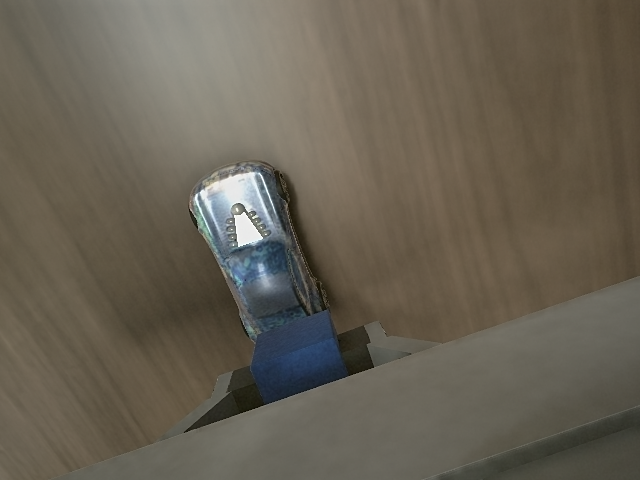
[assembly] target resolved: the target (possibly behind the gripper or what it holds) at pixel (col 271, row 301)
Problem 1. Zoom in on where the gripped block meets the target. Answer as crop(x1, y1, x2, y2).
crop(200, 220, 460, 480)
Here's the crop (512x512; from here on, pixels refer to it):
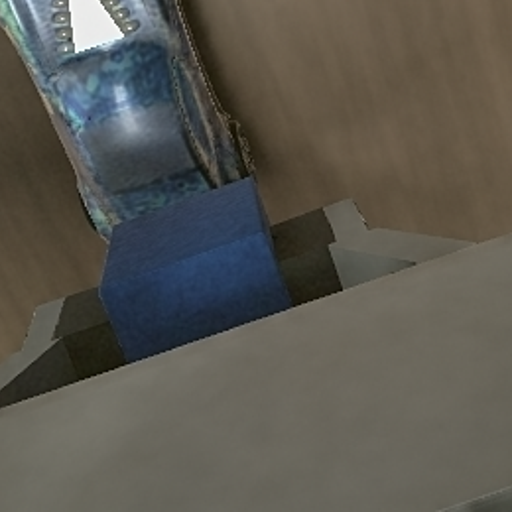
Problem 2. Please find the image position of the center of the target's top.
(140,159)
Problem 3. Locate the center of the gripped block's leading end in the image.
(207,265)
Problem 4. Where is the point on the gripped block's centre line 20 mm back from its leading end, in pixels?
(210,322)
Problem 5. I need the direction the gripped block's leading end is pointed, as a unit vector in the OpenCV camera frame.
[-0.05, -0.18, 0.98]
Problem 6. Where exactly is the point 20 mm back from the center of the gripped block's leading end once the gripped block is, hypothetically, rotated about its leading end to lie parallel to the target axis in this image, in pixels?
(210,348)
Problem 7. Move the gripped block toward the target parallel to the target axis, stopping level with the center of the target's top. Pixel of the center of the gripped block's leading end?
(205,213)
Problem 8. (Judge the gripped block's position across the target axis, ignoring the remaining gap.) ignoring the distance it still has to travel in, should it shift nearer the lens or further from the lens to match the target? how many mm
nearer the lens, 11 mm
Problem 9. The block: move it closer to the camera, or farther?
Closer
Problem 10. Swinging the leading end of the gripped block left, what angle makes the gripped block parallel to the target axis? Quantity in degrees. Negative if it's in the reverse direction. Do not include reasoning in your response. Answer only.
0
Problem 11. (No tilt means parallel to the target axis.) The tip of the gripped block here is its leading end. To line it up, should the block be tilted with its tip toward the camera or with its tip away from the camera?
Tilt it 13° with its tip toward the camera.
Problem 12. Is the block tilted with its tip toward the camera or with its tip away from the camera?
It's tilted 13° with its tip away from the camera.
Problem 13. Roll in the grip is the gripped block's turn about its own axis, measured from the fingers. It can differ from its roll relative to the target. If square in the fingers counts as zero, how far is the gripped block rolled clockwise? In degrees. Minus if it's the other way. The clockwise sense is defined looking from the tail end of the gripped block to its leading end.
-1
